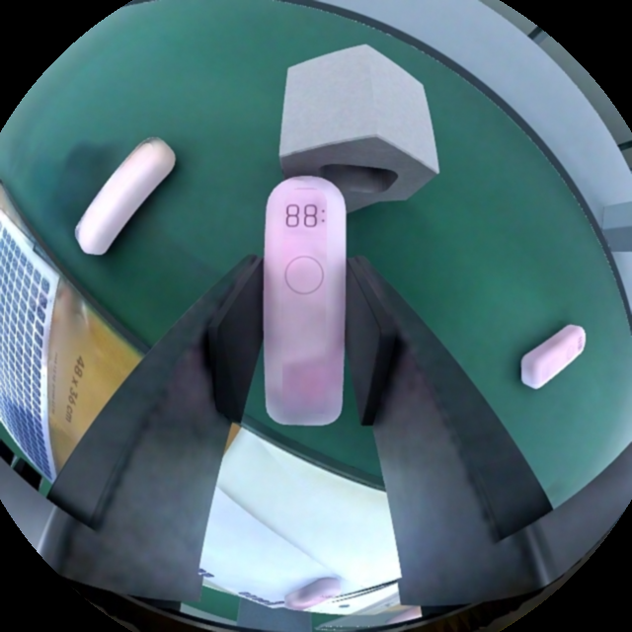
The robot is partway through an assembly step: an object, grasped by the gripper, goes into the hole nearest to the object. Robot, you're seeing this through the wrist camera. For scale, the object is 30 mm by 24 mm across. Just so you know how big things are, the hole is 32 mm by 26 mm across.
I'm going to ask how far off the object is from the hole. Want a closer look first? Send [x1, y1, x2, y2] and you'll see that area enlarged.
[90, 120, 470, 500]
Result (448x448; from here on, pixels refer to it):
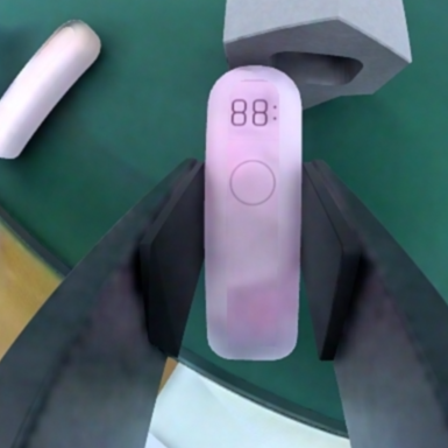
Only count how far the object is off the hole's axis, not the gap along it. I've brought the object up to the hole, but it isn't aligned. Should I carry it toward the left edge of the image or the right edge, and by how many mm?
The right edge, 19.8 mm
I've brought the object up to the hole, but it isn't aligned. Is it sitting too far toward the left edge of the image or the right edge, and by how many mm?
The left edge, 19.8 mm
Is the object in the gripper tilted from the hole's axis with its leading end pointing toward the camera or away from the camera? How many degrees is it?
away, 2°
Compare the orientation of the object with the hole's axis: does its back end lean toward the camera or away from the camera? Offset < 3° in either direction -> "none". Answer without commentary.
none
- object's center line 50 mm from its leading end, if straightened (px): (252, 217)
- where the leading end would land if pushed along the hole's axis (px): (255, 69)
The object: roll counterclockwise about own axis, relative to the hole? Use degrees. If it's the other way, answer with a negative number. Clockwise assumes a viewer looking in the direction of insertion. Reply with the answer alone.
1
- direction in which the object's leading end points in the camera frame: [0.01, -1.00, -0.07]
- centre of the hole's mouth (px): (313, 70)
